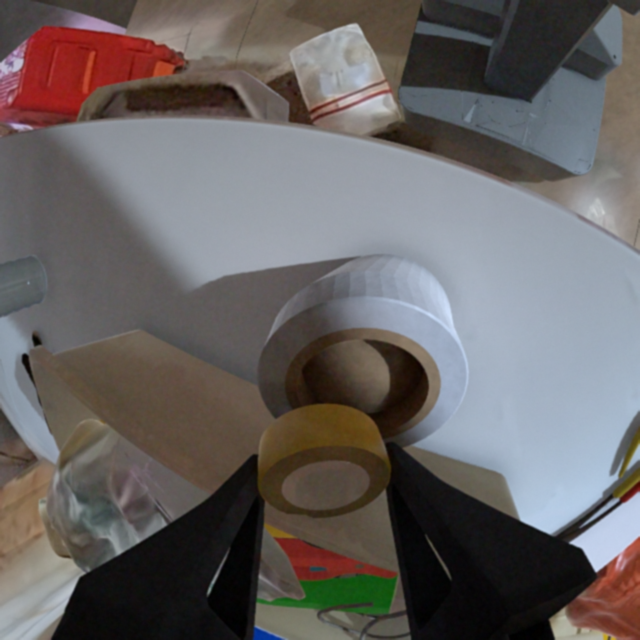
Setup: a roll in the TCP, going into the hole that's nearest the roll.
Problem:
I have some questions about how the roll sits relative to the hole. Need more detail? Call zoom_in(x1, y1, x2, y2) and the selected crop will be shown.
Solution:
zoom_in(140, 160, 500, 520)
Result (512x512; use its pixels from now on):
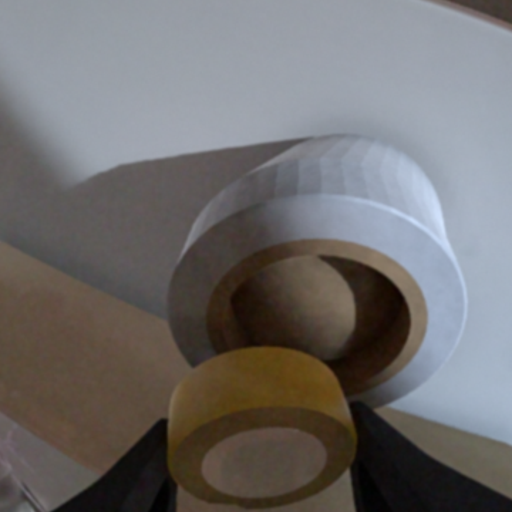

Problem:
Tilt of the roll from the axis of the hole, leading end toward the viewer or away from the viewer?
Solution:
away

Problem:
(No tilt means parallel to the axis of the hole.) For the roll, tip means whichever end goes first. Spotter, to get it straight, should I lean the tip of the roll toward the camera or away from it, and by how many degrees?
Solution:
Toward the camera, 6°
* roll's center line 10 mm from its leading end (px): (260, 437)
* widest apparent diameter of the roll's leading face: 171 px
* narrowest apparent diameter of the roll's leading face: 112 px

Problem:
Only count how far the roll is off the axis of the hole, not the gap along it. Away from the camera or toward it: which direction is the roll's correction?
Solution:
Toward the camera.

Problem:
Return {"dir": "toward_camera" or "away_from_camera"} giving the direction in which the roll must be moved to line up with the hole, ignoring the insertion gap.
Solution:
{"dir": "toward_camera"}
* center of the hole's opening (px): (316, 332)
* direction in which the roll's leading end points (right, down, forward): [-0.10, -0.43, 0.90]
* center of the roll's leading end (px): (256, 407)

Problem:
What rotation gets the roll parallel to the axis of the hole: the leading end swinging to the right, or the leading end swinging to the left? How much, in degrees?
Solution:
12° right
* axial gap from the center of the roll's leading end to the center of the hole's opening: 8.1 mm
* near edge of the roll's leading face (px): (255, 343)
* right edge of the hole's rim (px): (408, 336)
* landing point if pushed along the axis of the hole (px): (259, 383)
